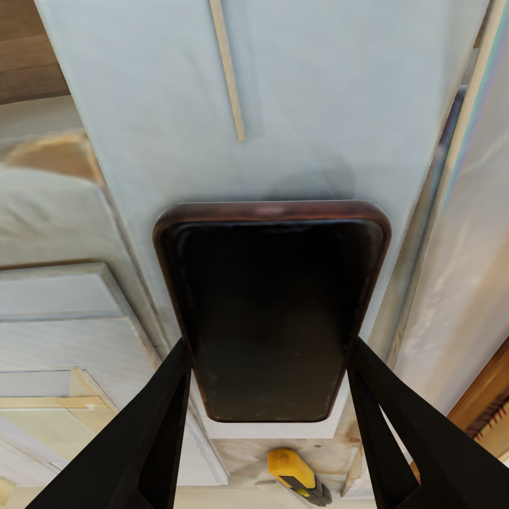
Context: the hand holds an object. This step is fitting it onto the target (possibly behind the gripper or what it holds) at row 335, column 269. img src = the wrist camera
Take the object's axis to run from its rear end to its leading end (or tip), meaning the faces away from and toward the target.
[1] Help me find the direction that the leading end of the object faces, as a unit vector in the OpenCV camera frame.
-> [0.01, -0.64, 0.77]

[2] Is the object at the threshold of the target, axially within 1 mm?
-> No

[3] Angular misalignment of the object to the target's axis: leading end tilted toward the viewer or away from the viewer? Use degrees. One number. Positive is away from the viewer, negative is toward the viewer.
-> -1.2

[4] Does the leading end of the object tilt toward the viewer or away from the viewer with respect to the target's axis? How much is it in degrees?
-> 1.2 degrees toward

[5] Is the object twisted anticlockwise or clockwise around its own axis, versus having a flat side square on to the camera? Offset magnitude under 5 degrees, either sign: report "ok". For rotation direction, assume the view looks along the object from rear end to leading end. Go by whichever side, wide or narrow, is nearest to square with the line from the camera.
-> ok

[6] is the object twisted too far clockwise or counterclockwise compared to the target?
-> clockwise

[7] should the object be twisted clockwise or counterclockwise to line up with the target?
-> counterclockwise

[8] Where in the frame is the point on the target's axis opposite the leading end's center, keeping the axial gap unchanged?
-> (269, 352)

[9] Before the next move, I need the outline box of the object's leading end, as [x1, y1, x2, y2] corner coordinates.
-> [152, 196, 390, 408]

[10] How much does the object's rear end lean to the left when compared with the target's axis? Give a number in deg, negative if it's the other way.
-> -0.7

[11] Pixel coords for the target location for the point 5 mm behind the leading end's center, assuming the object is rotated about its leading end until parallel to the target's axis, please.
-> (268, 349)

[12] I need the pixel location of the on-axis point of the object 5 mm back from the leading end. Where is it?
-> (269, 349)

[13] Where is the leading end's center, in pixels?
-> (268, 340)

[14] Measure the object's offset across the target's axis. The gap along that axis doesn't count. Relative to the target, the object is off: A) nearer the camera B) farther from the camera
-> A

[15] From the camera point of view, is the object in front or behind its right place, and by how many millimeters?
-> In front, 10.7 mm

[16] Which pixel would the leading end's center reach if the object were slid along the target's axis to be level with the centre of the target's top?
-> (268, 322)

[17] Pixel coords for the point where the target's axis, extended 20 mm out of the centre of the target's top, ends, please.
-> (269, 371)

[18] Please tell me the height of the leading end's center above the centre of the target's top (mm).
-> 10.1
